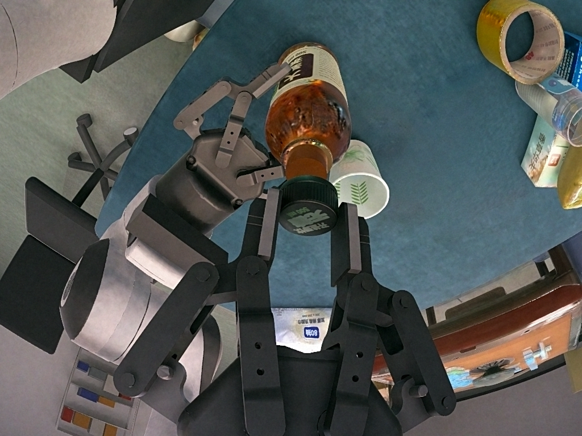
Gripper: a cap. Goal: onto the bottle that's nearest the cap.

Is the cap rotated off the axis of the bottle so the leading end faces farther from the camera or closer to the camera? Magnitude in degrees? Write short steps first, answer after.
Leading end at [308, 195]
10 mm back along its center line: [307, 210]
If it were straight, that would be at [307, 208]
The difference has a component of 1.9 px farther from the camera
At about 1.43 px/mm, that's 1.9 / 1.43 = 1.3 mm
Its rear end leans asin(1.3 / 10) = 7° that way, so its leading end points closer to the camera
Answer: closer, 7°
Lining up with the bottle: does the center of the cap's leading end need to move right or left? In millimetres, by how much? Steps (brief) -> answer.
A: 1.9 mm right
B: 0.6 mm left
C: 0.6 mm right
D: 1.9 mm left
Leading end at [308, 195], bottle at [306, 175]
Gap along the axis ≈ 24.5 mm
Pushed straight on, it lands at [310, 167]
Its miss has a component of 3.3 px right
Scale that way ≈ 1.7 px/mm
Offset = 3.3 / 1.7 = 1.9 mm
Answer: D
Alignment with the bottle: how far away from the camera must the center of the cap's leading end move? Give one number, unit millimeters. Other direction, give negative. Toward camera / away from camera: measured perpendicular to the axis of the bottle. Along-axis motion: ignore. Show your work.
Leading end at [308, 195], bottle at [306, 175]
Gap along the axis ≈ 24.5 mm
Pushed straight on, it lands at [310, 167]
Its miss has a component of 7.7 px closer to the camera
Scale that way ≈ 1.34 px/mm
Offset = 7.7 / 1.34 = 5.7 mm
Answer: 5.7
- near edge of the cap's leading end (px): [310, 174]
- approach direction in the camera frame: [0.09, -0.72, 0.69]
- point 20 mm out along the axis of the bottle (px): [304, 197]
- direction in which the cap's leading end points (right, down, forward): [0.07, -0.80, 0.59]
